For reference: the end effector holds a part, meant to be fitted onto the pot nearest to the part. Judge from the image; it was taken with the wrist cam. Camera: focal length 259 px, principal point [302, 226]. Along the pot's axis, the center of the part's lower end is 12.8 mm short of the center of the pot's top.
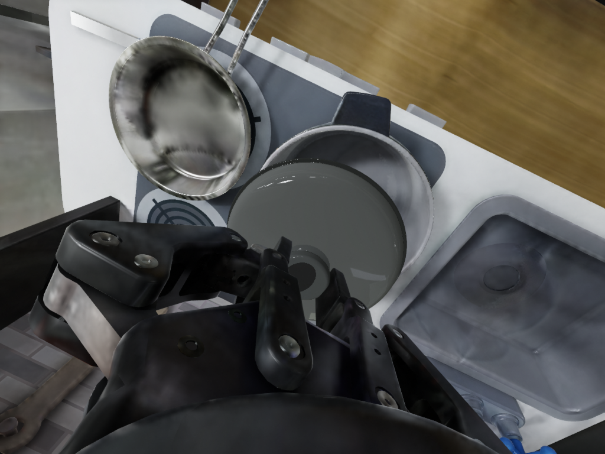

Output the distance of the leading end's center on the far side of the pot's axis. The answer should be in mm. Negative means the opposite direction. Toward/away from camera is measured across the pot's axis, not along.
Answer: 17
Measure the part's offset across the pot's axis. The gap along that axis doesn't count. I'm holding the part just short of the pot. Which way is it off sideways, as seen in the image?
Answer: Left.
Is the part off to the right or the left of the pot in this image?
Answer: The left
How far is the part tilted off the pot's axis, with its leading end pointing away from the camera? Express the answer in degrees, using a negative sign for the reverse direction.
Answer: -1
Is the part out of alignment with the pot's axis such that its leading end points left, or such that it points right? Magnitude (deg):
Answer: left, 1°
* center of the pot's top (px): [335, 221]
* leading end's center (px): [311, 247]
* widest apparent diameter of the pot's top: 184 px
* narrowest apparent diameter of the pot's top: 167 px
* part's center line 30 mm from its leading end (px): [303, 274]
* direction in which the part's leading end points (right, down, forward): [0.20, -0.46, 0.87]
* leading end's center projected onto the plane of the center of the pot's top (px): [314, 238]
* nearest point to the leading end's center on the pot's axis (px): [334, 230]
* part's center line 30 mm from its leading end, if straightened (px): [302, 273]
